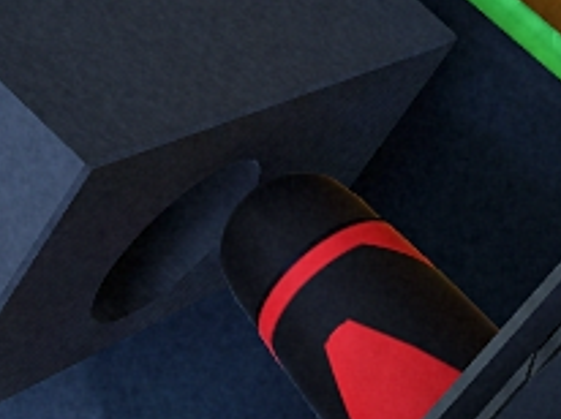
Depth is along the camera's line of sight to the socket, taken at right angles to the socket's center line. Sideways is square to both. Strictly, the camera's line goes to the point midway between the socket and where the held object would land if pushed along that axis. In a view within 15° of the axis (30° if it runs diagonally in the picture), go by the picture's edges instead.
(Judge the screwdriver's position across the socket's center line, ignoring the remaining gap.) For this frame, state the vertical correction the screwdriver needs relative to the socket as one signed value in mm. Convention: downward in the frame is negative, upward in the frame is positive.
-8.9 mm
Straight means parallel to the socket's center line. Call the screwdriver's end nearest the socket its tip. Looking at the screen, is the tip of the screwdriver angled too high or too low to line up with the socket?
Too high
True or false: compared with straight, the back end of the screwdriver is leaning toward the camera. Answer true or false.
true
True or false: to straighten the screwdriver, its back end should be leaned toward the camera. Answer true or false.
false
